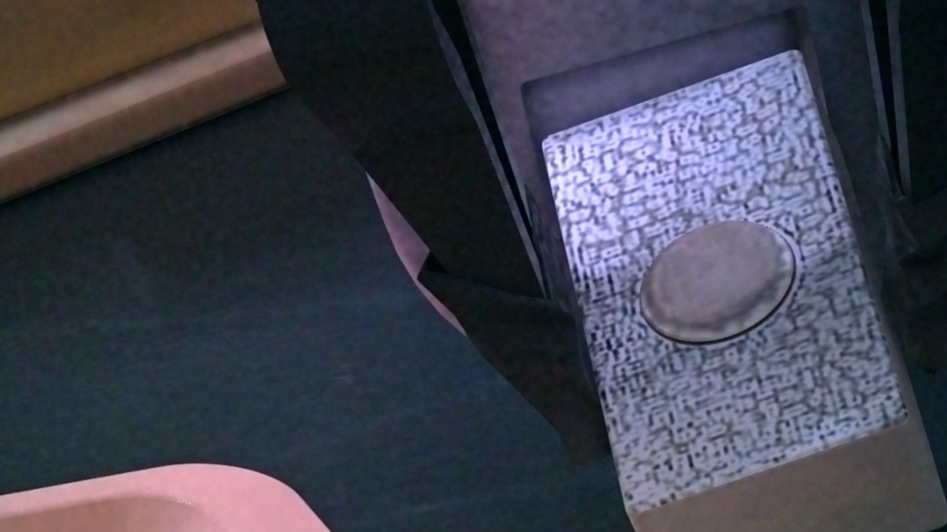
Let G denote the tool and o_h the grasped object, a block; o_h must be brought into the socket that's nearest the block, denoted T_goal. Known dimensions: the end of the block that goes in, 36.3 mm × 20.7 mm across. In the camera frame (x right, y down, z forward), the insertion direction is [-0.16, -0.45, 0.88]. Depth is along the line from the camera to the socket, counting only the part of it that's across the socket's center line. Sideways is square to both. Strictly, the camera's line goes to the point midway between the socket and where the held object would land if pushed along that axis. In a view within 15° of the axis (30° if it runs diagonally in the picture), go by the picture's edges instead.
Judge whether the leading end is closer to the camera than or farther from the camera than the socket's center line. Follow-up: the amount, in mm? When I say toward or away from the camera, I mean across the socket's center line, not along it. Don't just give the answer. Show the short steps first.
Leading end at (691, 143), socket at (679, 122)
Gap along the axis ≈ 7.7 mm
Pushed straight in, it lands at (678, 119)
Its miss has a component of 3.1 px closer to the camera
Scale that way ≈ 6.59 px/mm
Offset = 3.1 / 6.59 = 0.5 mm
Answer: closer, 0.5 mm
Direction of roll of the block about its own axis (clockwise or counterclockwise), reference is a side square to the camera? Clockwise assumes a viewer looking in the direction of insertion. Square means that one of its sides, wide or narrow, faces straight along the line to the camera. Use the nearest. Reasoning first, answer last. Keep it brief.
Across its leading end, its midline runs from (562, 188) to (820, 97)
Square to the camera, that would run from (558, 177) to (824, 108)
So it's rolled about 7° counterclockwise
Answer: counterclockwise
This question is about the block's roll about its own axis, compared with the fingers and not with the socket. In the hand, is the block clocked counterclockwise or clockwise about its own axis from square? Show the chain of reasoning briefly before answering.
Across its leading end, its midline runs from (562, 188) to (820, 97)
Square in the fingers, that would run from (558, 175) to (824, 110)
So it's rolled about 8° counterclockwise
Answer: counterclockwise
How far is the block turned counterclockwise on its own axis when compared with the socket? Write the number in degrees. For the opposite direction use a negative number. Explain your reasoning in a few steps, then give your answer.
Across its leading end, its midline runs from (562, 188) to (820, 97)
Matched to the socket, that would run from (557, 172) to (825, 113)
So it's rolled about 9° counterclockwise
Answer: 9
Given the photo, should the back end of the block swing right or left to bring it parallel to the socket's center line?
right
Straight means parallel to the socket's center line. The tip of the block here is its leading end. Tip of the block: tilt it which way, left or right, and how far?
9° to the left
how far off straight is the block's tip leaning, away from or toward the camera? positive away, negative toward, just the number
-14°
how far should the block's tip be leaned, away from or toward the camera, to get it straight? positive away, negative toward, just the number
+14°
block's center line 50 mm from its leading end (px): (760, 409)
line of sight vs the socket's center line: 28°
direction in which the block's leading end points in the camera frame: [-0.12, -0.69, 0.71]
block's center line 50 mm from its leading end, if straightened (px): (782, 313)
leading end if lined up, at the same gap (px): (692, 146)
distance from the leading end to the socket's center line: 0.5 mm
